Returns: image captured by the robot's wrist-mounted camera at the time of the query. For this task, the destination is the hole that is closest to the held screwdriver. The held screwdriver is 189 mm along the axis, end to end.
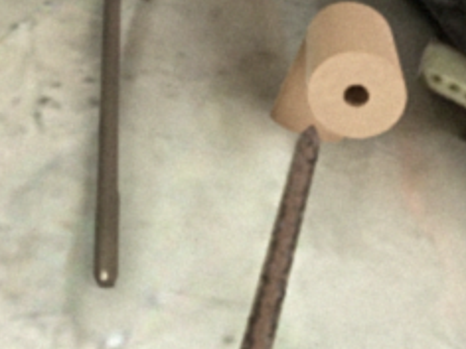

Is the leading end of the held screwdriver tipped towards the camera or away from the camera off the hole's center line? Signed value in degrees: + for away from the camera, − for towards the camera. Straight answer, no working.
-4

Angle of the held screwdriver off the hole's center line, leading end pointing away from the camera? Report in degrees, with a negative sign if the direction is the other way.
-4

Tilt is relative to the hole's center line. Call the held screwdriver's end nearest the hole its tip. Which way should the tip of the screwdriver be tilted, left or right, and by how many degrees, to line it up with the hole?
Left, 6 degrees

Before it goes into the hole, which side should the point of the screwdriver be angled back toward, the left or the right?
It should be angled back toward the left.

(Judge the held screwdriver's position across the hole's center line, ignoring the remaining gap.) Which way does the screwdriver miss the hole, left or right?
left

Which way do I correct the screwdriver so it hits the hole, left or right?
right

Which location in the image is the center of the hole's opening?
[356, 95]

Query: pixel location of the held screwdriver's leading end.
[312, 128]

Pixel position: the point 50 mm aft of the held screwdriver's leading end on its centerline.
[279, 259]

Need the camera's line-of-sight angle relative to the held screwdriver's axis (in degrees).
28°

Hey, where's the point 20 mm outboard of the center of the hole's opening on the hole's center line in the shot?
[359, 128]

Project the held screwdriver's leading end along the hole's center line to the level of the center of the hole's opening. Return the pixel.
[312, 96]
